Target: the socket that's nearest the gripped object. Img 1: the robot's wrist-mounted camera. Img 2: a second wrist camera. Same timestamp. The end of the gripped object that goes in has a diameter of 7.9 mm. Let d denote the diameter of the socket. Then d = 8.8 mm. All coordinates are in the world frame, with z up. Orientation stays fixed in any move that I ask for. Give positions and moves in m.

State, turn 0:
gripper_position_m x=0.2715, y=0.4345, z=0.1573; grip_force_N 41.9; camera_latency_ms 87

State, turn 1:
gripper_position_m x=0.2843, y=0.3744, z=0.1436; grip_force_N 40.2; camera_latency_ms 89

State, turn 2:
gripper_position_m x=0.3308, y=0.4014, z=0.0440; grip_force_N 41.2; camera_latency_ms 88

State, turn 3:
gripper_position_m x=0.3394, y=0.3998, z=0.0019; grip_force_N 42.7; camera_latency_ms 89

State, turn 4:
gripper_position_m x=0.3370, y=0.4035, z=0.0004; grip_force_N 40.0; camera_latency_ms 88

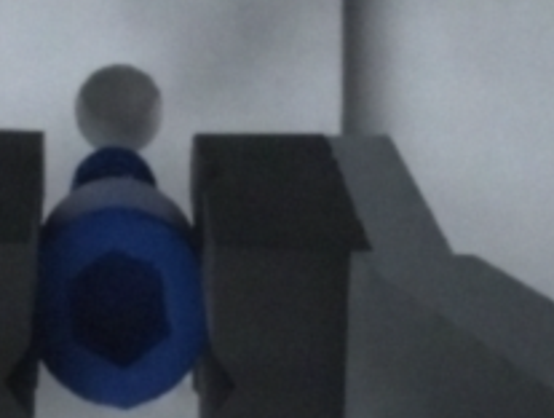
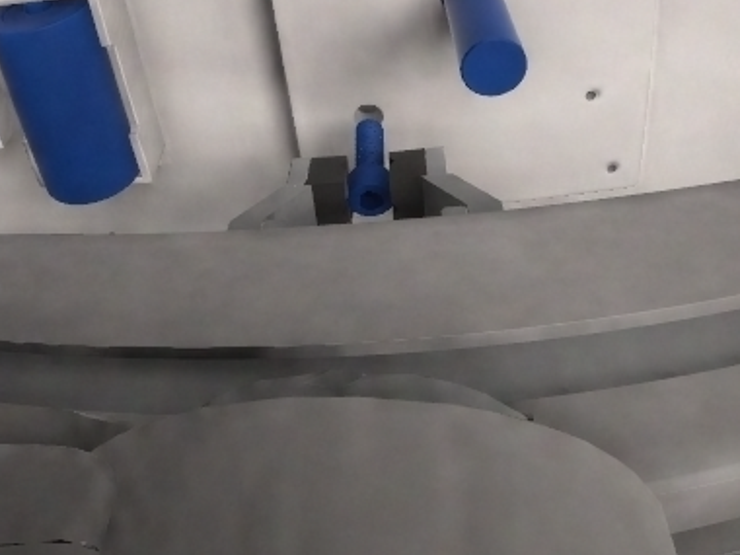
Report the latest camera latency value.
88 ms
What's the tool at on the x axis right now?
0.3370 m
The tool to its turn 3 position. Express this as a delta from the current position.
x=0.0024, y=-0.0037, z=0.0015
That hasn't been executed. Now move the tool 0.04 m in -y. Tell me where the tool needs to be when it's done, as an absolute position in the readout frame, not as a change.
x=0.3370, y=0.3635, z=0.0004
